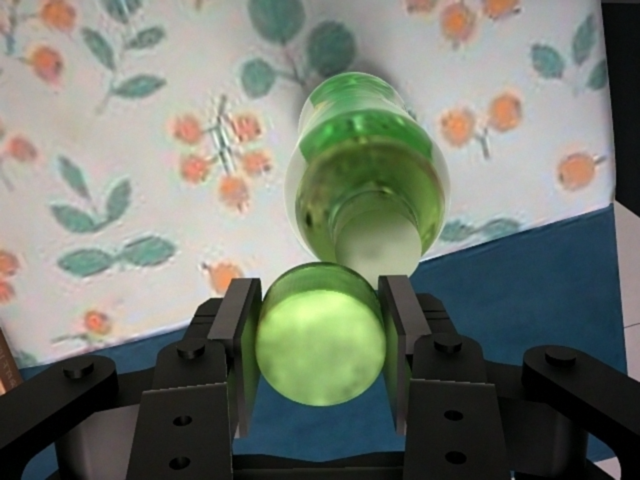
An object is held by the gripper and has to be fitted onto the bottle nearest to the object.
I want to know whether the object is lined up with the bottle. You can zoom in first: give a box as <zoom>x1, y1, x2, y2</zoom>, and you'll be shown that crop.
<zoom>160, 130, 490, 460</zoom>
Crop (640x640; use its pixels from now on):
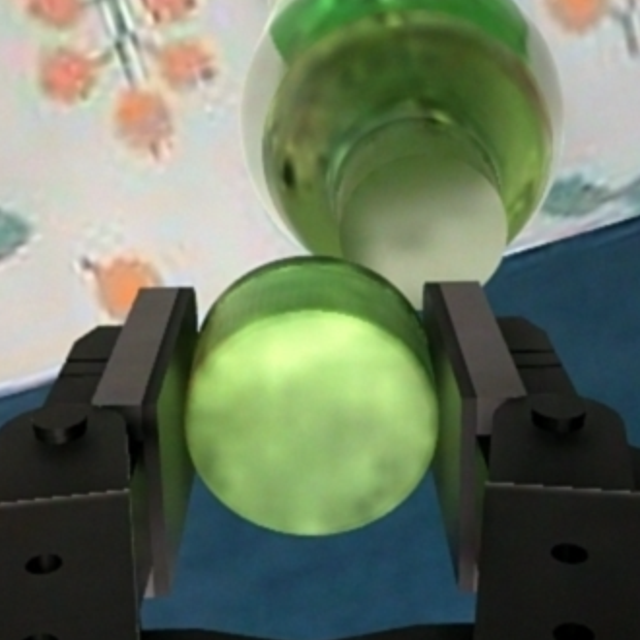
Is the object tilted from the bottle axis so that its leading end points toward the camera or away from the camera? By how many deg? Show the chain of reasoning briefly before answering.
If it were straight, the object would be seen about 28° from end-on
It's seen about 25° from end-on
Its back end leans 28 - 25 = 3° toward the camera, so its leading end points away from the camera
Final answer: Away, 3°
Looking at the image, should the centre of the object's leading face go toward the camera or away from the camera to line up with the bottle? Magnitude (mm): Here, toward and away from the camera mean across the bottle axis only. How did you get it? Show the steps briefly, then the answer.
Leading end at (312, 365), bottle at (423, 234)
Gap along the axis ≈ 30.7 mm
Pushed straight on, it lands at (315, 268)
Its miss has a component of 26.3 px away from the camera
Scale that way ≈ 6.1 px/mm
Offset = 26.3 / 6.1 = 4.3 mm
Final answer: Toward, 4.3 mm
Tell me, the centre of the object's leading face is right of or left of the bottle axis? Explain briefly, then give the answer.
Leading end at (312, 365), bottle at (423, 234)
Gap along the axis ≈ 30.7 mm
Pushed straight on, it lands at (315, 268)
Its miss has a component of 110.3 px left
Scale that way ≈ 6.63 px/mm
Offset = 110.3 / 6.63 = 16.6 mm
Final answer: Left
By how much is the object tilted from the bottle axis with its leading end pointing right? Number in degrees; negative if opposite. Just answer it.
-1
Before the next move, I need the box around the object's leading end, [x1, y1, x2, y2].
[194, 254, 430, 469]
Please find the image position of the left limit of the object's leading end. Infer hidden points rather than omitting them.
(194, 374)
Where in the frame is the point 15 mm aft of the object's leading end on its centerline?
(311, 420)
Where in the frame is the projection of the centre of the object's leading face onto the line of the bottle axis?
(440, 326)
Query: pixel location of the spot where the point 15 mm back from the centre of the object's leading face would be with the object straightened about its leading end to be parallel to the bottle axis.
(310, 427)
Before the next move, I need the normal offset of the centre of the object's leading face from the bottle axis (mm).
17.2 mm
